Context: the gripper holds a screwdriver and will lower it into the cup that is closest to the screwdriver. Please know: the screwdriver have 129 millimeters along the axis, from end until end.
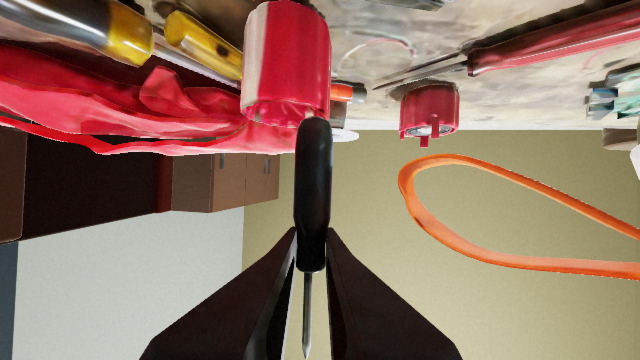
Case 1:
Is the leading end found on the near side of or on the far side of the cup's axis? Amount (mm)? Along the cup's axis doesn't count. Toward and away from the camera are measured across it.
9 mm to the near side

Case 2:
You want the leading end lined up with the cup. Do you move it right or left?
Left

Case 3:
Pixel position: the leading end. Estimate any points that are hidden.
(315, 118)

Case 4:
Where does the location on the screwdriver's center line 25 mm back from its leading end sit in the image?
(313, 164)

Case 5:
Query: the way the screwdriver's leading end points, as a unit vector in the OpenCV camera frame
[0.03, -1.00, 0.02]

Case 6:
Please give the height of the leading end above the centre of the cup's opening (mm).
3

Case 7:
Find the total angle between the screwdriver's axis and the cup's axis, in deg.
1
